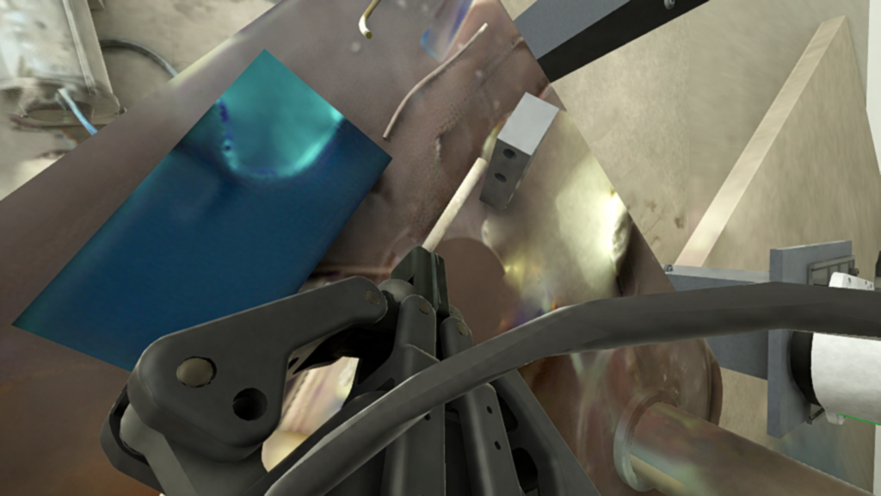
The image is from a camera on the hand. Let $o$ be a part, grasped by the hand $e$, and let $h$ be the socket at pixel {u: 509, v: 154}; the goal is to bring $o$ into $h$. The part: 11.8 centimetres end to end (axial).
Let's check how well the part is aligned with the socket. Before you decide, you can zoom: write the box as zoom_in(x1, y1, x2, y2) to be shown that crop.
zoom_in(430, 110, 560, 240)
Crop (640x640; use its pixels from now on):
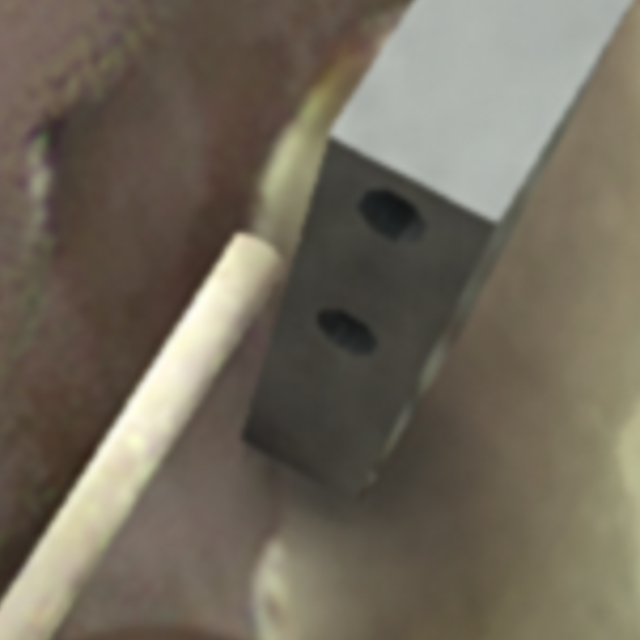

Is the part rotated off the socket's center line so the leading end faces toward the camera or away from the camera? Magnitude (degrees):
toward, 10 degrees

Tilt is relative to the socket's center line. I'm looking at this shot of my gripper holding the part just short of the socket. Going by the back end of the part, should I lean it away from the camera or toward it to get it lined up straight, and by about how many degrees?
Toward the camera, 10°

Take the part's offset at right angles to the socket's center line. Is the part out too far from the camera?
No

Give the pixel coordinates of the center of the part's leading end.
(260, 251)

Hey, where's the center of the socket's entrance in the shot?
(391, 216)

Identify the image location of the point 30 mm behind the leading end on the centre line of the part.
(90, 518)

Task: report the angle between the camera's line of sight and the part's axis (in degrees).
71 degrees

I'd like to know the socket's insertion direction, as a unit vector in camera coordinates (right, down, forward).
[0.52, -0.82, 0.24]

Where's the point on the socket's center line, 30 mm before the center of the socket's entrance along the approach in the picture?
(242, 455)

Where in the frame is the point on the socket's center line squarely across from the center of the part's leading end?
(323, 325)

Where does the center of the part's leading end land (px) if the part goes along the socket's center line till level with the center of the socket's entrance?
(331, 140)

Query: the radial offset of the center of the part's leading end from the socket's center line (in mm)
10 mm
